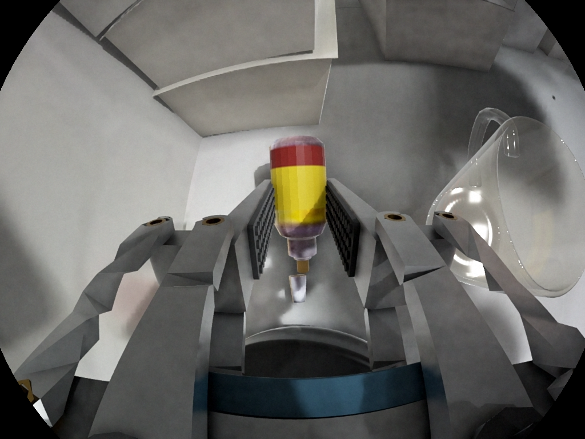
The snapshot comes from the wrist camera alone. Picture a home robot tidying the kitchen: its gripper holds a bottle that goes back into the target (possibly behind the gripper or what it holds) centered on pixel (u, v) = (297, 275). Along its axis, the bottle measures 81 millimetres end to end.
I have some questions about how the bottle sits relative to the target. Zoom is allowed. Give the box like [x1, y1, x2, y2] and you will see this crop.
[250, 190, 350, 290]
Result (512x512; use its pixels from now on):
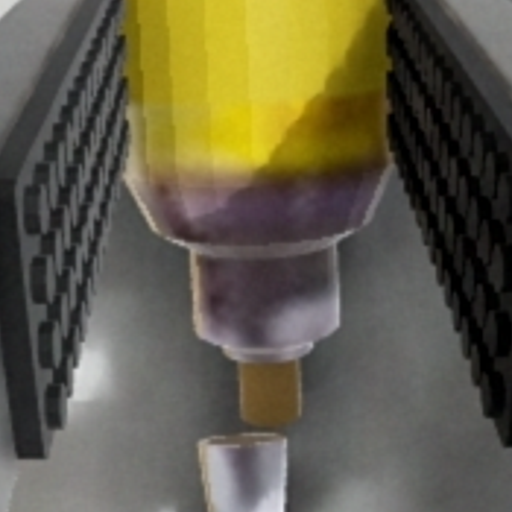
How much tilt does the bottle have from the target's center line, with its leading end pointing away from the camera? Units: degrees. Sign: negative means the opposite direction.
16
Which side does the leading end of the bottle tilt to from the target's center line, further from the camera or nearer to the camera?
Further
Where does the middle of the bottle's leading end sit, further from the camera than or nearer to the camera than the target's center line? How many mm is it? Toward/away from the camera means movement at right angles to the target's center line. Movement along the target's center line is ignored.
Can't tell exactly from this view: probably between 3.0 mm further and 16.0 mm further. I'd look again from closer, or from another side.
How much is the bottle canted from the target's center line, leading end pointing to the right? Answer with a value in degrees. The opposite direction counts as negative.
0
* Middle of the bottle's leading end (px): [271, 414]
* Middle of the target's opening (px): [242, 440]
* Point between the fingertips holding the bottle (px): [255, 35]
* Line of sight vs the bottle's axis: 68°
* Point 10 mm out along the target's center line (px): [237, 357]
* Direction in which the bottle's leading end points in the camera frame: [0.05, 0.99, 0.15]
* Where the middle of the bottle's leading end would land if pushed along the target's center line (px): [272, 433]
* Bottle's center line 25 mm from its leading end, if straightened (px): [259, 215]
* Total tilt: 16°
